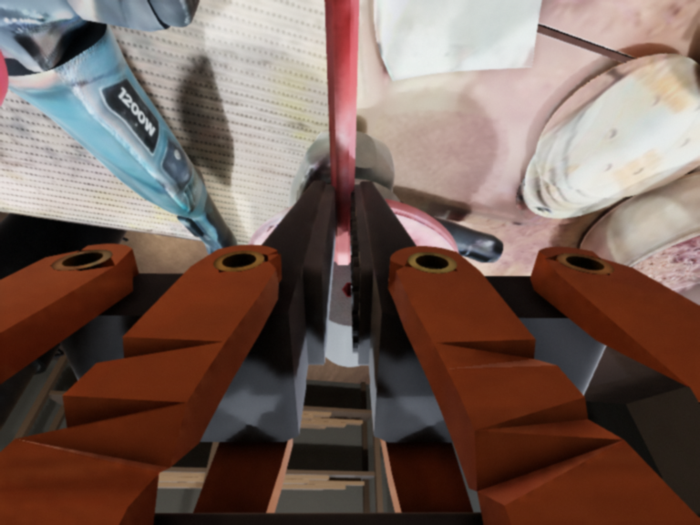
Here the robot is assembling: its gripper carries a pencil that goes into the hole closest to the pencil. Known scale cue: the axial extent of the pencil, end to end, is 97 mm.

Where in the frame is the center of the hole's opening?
[351, 289]

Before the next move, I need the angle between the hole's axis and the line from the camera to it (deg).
33 deg

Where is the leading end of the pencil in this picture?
[343, 259]

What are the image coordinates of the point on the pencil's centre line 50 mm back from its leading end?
[342, 137]

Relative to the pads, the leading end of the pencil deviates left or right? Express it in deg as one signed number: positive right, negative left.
0

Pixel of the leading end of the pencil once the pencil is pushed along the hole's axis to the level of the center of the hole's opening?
[343, 302]

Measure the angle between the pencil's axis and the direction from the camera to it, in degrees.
44 deg

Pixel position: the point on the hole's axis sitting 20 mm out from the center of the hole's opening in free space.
[352, 265]

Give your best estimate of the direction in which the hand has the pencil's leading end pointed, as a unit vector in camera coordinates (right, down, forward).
[-0.01, 0.69, 0.72]

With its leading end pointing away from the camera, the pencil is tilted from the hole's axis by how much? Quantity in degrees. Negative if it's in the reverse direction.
-6

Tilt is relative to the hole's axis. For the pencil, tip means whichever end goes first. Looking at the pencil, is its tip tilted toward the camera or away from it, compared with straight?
toward

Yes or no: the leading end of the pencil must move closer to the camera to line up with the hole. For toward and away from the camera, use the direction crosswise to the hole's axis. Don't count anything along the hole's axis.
no

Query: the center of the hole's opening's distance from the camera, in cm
15.9 cm
